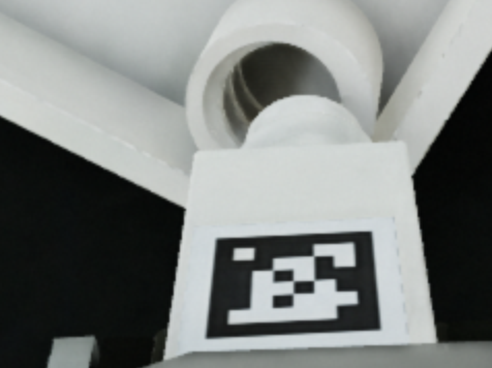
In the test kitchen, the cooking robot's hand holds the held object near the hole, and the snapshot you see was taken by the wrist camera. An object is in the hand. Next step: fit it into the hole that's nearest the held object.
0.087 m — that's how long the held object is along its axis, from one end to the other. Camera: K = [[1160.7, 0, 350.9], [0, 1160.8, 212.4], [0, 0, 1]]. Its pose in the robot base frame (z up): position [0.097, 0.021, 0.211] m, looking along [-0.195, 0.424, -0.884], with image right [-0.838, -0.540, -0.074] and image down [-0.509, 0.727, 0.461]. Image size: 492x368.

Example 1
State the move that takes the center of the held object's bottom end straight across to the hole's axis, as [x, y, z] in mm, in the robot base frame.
[7.2, -0.9, 0.0]
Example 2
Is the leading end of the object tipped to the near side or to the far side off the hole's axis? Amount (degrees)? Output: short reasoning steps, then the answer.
If it were straight, the object would be seen about 25° from end-on
It's seen about 30° from end-on
Its back end leans 30 - 25 = 5° to the far side, so its leading end points to the near side
Answer: Near side, 5°
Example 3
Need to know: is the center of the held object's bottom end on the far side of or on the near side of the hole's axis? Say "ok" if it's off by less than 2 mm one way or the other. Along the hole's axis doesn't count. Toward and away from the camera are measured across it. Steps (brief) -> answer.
Leading end at x=305, y=145, hole at x=274, y=108
Gap along the axis ≈ 4.4 mm
Pushed straight in, it lands at x=308, y=134
Its miss has a component of 15.3 px to the far side
Scale that way ≈ 5.41 px/mm
Offset = 15.3 / 5.41 = 2.8 mm
Answer: Far side
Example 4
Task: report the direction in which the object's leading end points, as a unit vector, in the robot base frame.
[0.15, -0.03, -0.99]
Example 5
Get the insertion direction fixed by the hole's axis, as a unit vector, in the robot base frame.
[0.00, 0.00, -1.00]
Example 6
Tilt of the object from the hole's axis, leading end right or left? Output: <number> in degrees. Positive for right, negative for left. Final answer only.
-8
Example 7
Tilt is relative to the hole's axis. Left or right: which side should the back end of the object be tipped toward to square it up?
Left
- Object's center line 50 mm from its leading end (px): x=307, y=337
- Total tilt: 9°
